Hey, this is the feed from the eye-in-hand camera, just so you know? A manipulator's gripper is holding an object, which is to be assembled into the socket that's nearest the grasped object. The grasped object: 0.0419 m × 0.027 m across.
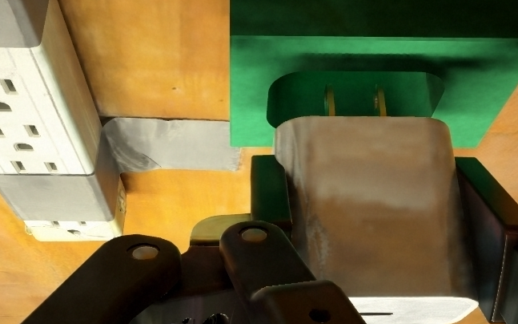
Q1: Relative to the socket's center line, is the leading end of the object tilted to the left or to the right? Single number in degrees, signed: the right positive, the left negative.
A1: 0

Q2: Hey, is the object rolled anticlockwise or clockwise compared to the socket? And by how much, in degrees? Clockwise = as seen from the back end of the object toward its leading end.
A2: 0°

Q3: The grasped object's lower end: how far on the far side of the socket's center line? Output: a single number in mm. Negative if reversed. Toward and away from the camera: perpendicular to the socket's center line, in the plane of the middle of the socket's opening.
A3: -10

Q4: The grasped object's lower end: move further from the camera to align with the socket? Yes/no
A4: Yes

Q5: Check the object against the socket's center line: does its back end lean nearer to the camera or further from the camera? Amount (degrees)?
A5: 1° further

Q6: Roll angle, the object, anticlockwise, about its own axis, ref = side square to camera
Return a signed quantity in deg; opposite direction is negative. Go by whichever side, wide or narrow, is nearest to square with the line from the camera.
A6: -12
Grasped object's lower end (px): (352, 87)
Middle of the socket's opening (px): (352, 104)
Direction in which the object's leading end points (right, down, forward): [-0.01, -0.88, 0.48]
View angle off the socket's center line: 59°
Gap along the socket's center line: 1 mm
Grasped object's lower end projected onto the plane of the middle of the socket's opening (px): (352, 84)
